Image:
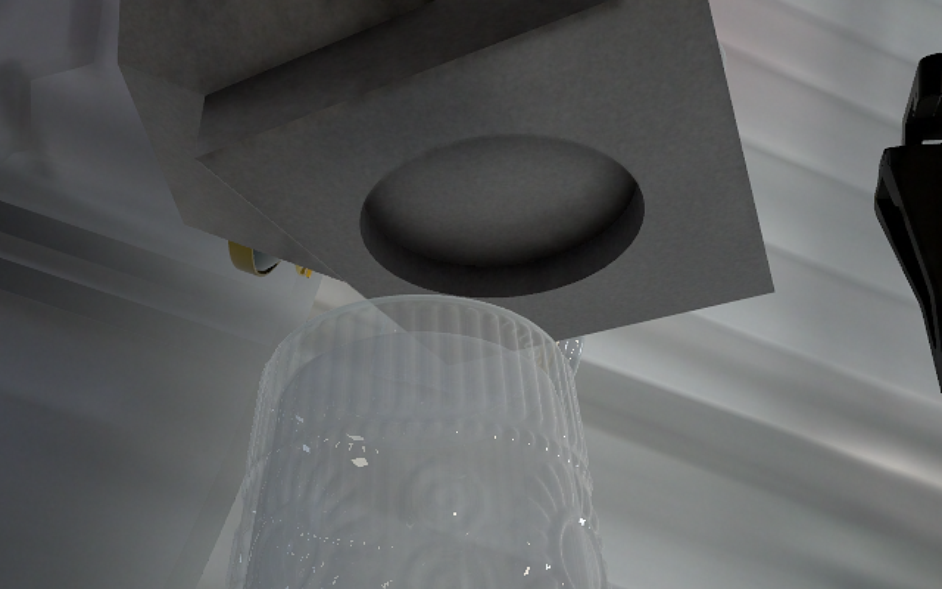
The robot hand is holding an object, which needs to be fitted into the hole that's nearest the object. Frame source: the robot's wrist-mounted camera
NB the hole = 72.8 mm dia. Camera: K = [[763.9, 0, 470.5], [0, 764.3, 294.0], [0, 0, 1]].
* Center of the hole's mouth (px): (501, 229)
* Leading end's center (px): (418, 370)
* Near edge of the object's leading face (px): (407, 288)
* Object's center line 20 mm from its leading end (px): (419, 449)
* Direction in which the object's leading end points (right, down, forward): [-0.04, -0.82, 0.58]
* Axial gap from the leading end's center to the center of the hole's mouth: 38 mm
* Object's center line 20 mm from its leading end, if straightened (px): (419, 452)
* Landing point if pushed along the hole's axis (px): (418, 237)
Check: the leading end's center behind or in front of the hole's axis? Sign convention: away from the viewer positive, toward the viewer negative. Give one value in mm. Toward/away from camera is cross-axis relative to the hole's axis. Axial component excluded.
3
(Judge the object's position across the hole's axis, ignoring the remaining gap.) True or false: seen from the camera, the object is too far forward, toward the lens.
False
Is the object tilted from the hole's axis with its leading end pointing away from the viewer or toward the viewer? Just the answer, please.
Away
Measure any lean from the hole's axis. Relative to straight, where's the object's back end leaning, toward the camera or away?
It's leaning toward the camera.
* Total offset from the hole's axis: 22 mm
